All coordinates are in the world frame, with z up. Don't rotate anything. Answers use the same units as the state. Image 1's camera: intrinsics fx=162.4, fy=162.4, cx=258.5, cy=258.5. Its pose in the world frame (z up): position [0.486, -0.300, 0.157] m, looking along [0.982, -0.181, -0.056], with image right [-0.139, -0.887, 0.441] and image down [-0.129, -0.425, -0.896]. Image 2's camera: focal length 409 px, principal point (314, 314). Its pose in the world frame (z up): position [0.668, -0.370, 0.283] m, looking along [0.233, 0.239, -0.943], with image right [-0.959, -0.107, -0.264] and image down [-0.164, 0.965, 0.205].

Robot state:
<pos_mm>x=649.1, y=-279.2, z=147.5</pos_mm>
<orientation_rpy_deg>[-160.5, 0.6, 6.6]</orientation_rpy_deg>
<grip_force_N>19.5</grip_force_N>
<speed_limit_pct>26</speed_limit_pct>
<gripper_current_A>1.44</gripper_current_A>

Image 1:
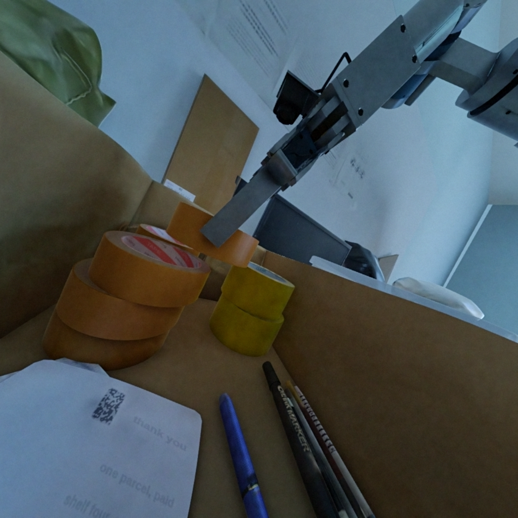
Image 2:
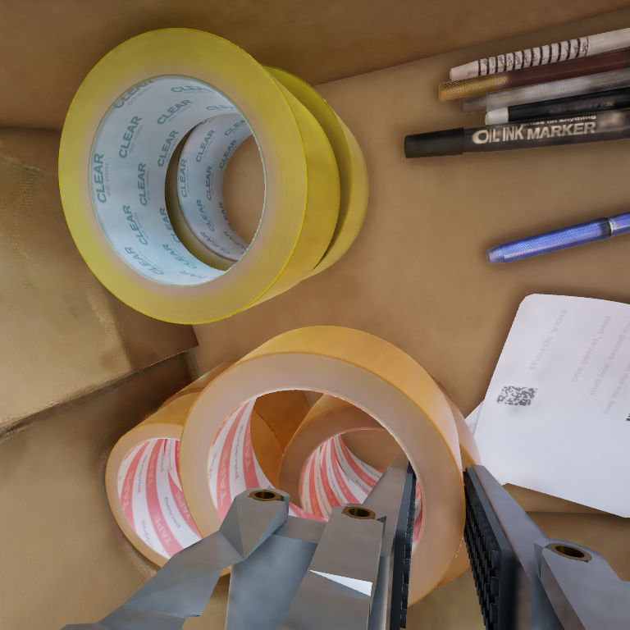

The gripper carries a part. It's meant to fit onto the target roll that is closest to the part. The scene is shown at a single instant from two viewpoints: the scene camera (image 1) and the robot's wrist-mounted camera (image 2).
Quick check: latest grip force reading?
19.5 N

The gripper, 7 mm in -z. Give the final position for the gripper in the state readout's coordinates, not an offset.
x=649.1, y=-279.2, z=140.5
